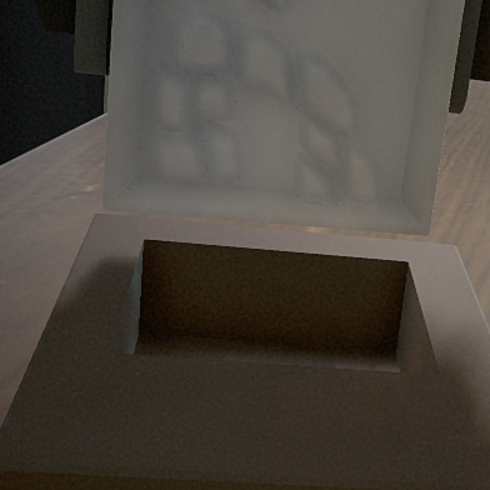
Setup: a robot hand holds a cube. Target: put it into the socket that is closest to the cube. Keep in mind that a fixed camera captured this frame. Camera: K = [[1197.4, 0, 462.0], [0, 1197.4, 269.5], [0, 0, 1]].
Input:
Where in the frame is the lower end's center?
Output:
(263, 178)
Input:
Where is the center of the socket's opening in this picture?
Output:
(278, 301)
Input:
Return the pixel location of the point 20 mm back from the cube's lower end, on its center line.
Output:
(274, 70)
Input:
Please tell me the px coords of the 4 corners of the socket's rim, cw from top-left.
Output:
(143, 239), (408, 261), (440, 375), (109, 352)
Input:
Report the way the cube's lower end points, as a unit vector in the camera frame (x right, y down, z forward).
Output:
[-0.15, 0.93, 0.33]
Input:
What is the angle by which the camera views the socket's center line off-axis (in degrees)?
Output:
67
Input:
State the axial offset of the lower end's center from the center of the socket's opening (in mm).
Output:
22.2
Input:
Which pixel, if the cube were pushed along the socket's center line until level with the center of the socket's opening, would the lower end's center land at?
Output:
(253, 290)
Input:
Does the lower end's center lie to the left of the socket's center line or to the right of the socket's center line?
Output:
Left
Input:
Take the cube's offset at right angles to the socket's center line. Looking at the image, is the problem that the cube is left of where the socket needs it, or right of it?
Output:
It's left of it.
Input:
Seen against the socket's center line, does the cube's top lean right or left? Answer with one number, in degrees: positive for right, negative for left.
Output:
1
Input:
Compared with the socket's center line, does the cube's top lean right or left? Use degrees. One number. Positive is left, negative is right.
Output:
-1
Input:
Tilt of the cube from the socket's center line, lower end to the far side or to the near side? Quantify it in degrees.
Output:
1° to the near side
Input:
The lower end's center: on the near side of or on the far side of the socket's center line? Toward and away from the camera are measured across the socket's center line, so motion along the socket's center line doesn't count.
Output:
Far side
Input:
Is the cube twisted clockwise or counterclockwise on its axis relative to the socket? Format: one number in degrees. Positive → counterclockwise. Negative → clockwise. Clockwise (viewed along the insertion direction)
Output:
3
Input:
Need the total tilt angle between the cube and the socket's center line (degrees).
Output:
1
